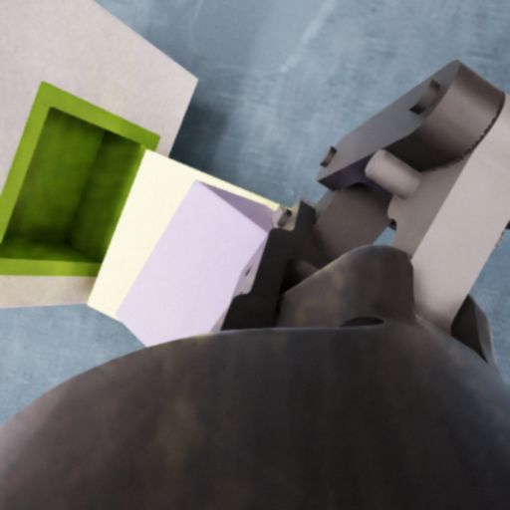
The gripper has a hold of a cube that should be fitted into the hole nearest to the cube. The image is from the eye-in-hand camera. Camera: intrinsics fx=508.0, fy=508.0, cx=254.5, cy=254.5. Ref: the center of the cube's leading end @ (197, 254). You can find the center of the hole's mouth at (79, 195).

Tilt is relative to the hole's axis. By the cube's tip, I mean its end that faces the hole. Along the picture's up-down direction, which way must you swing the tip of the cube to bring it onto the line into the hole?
Downward
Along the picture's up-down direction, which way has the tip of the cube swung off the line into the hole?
Upward
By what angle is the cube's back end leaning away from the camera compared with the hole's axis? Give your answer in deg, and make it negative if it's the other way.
-1
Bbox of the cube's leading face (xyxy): [113, 178, 266, 315]
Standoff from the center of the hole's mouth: 57.2 mm
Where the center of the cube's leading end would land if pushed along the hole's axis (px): (80, 195)
